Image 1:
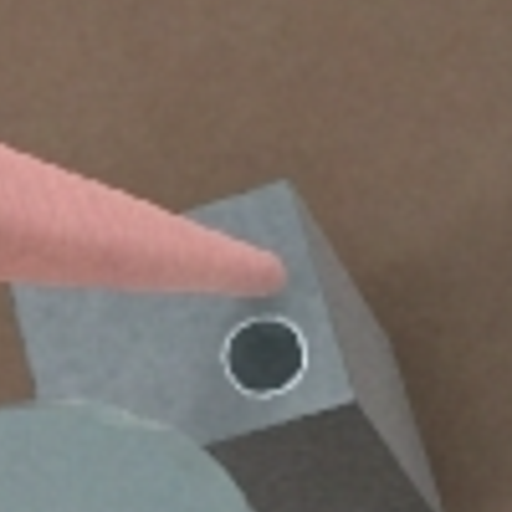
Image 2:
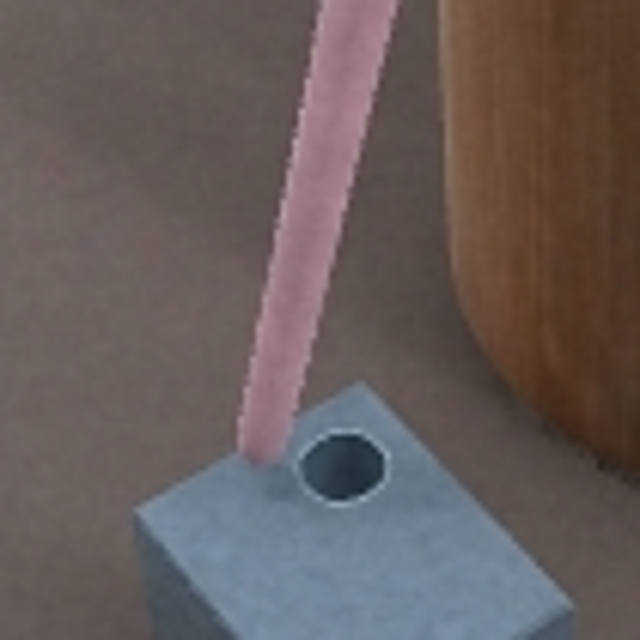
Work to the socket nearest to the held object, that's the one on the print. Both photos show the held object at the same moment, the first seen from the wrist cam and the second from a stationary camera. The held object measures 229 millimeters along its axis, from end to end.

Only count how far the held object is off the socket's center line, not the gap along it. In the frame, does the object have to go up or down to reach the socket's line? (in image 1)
It has to go down in the frame.

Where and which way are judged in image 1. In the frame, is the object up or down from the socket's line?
It's up from the line in the frame.

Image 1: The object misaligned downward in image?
No

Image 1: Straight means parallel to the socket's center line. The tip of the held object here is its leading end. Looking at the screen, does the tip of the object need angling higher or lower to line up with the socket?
Lower

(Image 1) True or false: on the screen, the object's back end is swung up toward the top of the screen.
False

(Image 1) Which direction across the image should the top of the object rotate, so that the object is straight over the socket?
Left

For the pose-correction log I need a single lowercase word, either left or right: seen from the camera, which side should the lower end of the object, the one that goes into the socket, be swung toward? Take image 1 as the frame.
right

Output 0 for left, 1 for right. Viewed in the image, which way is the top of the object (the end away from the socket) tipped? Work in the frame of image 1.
1

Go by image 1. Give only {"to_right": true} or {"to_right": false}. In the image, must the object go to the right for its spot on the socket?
{"to_right": false}

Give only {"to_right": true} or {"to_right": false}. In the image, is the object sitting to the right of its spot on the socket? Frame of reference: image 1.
{"to_right": true}
